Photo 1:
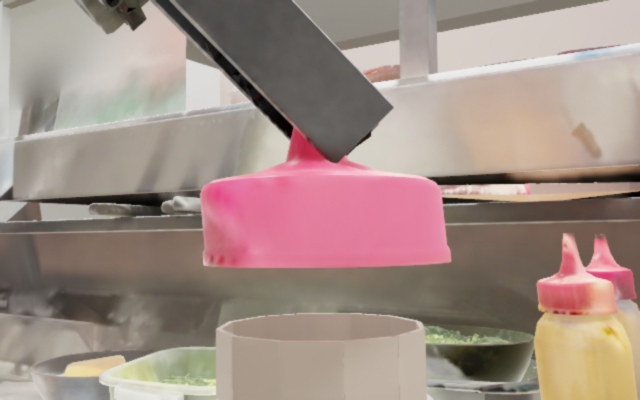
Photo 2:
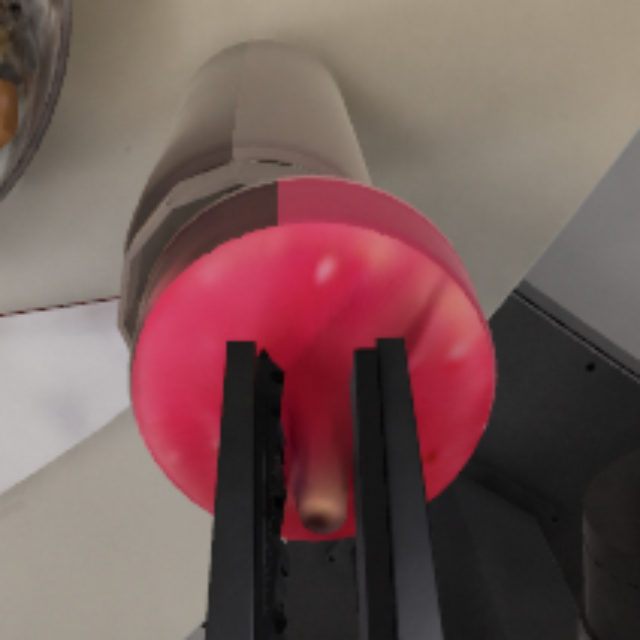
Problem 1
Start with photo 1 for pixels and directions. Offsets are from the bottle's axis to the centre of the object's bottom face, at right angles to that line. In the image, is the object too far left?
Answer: No
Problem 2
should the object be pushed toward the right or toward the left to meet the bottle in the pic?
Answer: toward the left
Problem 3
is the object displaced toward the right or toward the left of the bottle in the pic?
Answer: toward the right
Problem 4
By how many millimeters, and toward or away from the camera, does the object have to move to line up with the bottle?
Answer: 9.8 mm away from the camera.
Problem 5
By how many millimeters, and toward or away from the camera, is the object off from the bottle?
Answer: 9.8 mm toward the camera.
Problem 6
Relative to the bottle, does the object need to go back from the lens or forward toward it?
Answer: Back from the lens, 9.8 mm.
